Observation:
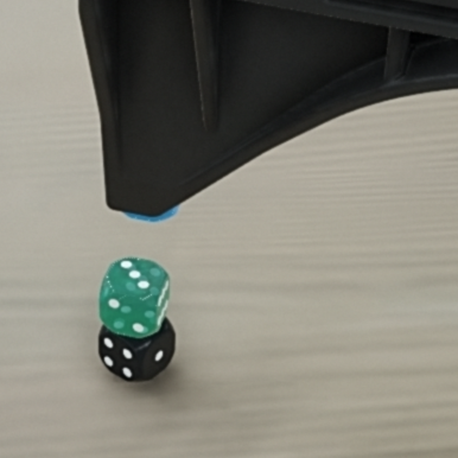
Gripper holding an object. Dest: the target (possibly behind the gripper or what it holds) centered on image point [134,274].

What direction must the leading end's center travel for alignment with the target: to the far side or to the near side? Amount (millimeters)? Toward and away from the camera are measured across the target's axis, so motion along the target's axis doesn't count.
far side, 0.7 mm
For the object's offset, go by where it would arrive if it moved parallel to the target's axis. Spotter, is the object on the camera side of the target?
Yes
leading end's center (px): (150, 204)
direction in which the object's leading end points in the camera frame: [-0.05, 0.74, 0.67]
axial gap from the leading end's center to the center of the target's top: 21.3 mm
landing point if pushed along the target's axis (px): (148, 276)
